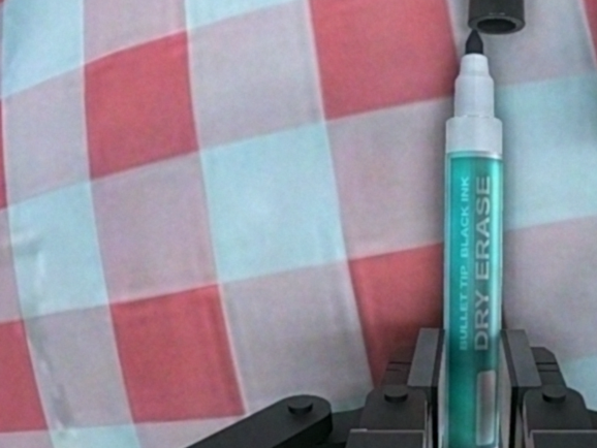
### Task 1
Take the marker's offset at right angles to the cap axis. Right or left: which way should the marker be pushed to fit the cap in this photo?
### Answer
It should be pushed to the right.
